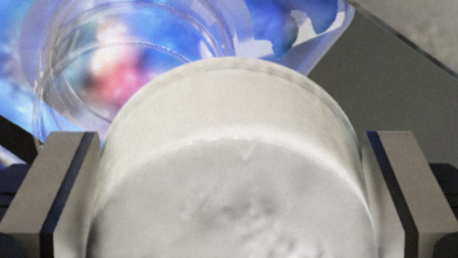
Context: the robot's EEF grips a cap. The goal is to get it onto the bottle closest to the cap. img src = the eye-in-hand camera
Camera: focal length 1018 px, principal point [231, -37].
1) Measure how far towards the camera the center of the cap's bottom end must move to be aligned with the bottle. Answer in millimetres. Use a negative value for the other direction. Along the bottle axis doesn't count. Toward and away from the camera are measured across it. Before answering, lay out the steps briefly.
Leading end at [230, 178], bottle at [130, 127]
Gap along the axis ≈ 19.5 mm
Pushed straight on, it lands at [229, 125]
Its miss has a component of 10.5 px closer to the camera
Scale that way ≈ 5.37 px/mm
Offset = 10.5 / 5.37 = 2.0 mm
=> -2.0
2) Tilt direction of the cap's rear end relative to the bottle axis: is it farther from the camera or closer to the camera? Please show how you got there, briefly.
If it were straight, the cap would be seen about 27° from end-on
It's seen about 30° from end-on
Its rear end leans 30 - 27 = 3° farther from the camera, so its leading end points closer to the camera
=> farther
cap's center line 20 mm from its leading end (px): [232, 254]
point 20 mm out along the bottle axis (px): [119, 183]
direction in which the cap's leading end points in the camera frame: [-0.01, -0.31, 0.95]
